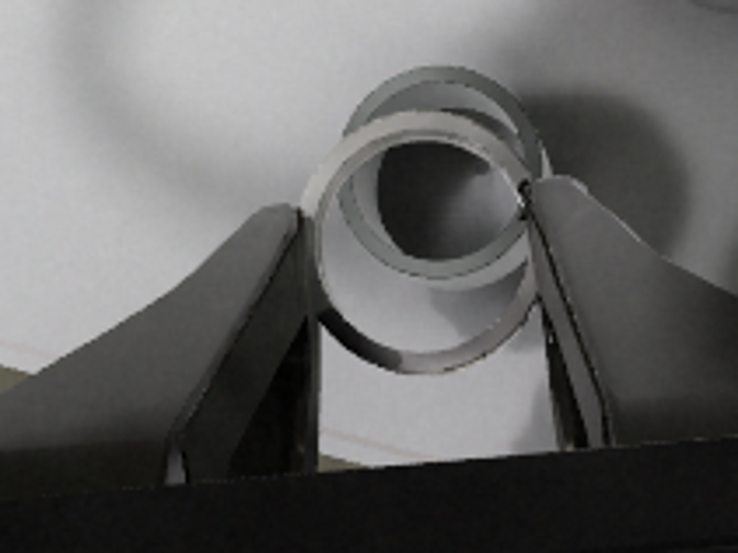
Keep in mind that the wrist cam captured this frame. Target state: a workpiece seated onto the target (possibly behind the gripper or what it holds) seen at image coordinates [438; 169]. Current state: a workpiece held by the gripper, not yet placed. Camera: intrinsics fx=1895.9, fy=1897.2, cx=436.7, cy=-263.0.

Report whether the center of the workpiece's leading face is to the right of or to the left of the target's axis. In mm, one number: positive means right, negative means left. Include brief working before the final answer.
Lower end at [425, 246], target at [438, 169]
Gap along the axis ≈ 32.0 mm
Pushed straight on, it lands at [456, 268]
Its miss has a component of 18.4 px right
Scale that way ≈ 8.1 px/mm
Offset = 18.4 / 8.1 = 2.3 mm
=> 2.3

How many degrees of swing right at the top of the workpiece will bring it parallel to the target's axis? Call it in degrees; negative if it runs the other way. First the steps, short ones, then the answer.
Lower end at [425, 246]
10 mm back along its center line: [420, 236]
If it were straight, that would be at [413, 237]
The difference has a component of 6.9 px right
At about 9.83 px/mm, that's 6.9 / 9.83 = 0.7 mm
Its top leans asin(0.7 / 10) = 4° that way, so its lower end points left
=> -4

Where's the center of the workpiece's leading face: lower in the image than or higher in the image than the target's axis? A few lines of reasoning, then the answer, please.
Lower end at [425, 246], target at [438, 169]
Gap along the axis ≈ 32.0 mm
Pushed straight on, it lands at [456, 268]
Its miss has a component of 98.8 px toward the bottom of the picture
Scale that way ≈ 8.37 px/mm
Offset = 98.8 / 8.37 = 11.8 mm
=> Lower
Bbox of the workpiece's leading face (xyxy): [303, 121, 549, 376]
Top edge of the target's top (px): [438, 64]
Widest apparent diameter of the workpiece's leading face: 255 px
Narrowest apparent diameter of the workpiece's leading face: 245 px
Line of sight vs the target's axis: 9°
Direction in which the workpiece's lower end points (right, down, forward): [0.04, 0.34, 0.94]
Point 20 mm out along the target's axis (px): [418, 148]
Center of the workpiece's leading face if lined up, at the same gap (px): [404, 133]
